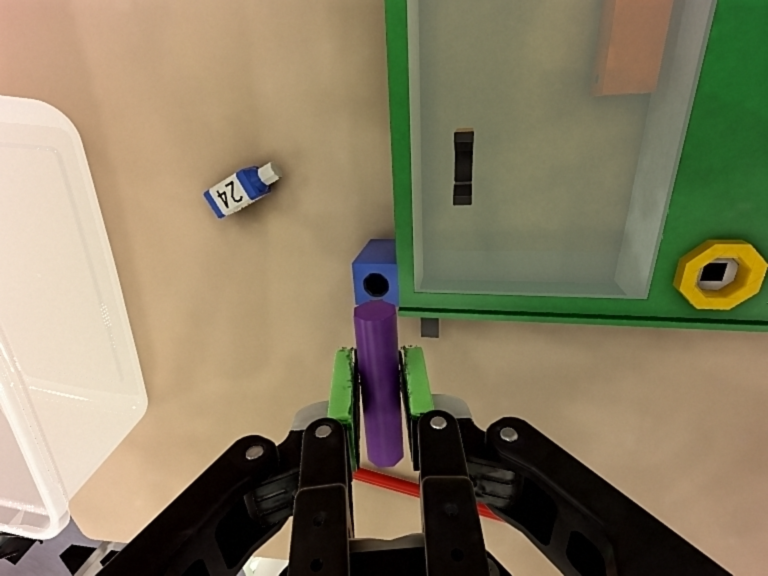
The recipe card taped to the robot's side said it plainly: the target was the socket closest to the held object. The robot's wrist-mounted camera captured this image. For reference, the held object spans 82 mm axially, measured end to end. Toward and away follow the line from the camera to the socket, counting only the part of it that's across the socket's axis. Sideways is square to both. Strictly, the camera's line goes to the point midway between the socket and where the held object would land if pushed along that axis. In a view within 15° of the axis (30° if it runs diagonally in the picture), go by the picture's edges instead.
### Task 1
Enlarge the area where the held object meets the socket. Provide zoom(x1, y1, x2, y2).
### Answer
zoom(310, 270, 410, 370)
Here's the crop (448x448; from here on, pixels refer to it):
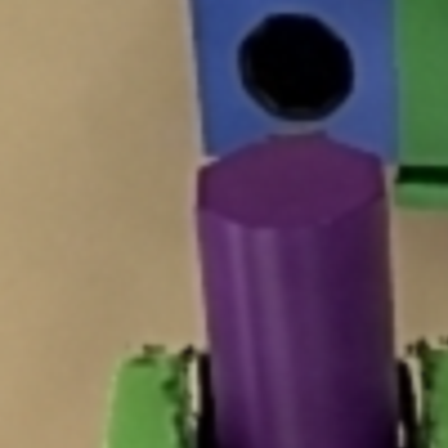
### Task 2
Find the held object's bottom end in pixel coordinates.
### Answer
x=298, y=151
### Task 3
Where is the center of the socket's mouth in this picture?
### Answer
x=295, y=68
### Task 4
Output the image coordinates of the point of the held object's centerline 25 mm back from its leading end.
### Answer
x=302, y=249
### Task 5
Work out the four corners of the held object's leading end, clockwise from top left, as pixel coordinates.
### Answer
x=268, y=128, x=324, y=124, x=327, y=174, x=272, y=178
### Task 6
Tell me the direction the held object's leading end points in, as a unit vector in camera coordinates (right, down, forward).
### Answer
[-0.04, -0.40, 0.91]
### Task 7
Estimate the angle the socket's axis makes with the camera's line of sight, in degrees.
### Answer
27
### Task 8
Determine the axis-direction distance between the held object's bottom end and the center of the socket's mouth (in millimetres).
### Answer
18
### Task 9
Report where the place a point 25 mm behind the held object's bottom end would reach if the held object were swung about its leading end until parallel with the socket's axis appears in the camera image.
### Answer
x=250, y=249
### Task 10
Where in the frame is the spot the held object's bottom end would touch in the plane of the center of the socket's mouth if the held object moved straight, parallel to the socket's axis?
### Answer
x=326, y=91
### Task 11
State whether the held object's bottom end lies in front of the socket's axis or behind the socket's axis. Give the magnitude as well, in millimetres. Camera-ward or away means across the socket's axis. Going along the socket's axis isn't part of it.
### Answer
1 mm behind
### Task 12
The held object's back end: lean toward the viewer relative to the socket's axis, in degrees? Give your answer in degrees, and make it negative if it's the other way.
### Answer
6
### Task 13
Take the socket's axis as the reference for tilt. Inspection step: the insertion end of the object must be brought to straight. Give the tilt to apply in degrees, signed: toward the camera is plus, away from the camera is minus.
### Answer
6°
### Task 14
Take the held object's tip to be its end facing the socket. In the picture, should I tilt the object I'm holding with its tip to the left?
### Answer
No
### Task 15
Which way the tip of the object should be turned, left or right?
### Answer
It should be turned to the right.
